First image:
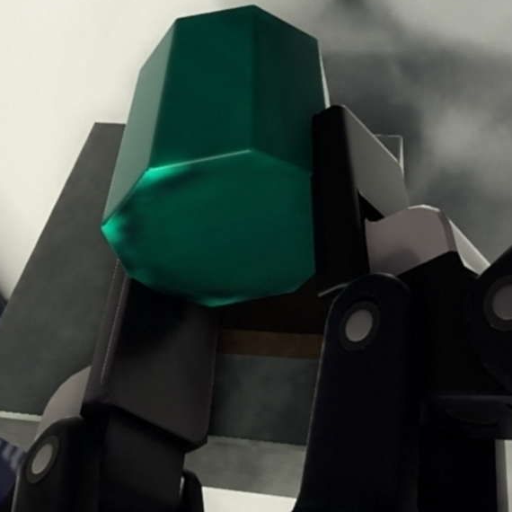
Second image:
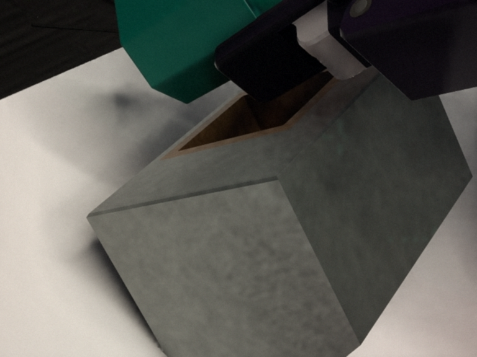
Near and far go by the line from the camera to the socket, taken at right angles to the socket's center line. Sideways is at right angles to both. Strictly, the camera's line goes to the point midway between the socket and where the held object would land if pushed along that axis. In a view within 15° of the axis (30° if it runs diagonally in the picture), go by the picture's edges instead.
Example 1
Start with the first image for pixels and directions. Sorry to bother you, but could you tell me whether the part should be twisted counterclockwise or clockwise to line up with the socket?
Clockwise
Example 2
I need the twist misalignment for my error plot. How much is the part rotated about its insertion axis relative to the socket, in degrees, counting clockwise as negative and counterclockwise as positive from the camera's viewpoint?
14°
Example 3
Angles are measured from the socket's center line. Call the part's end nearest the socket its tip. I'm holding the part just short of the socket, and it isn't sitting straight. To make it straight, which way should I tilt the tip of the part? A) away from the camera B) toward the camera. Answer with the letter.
A
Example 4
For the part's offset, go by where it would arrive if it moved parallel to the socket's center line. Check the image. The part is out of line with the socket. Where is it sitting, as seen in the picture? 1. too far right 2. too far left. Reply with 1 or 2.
2
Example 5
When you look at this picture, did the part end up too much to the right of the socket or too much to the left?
left
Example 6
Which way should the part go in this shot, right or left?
It should go right.
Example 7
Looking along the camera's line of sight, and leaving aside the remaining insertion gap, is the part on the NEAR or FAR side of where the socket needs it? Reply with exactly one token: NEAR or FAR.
NEAR
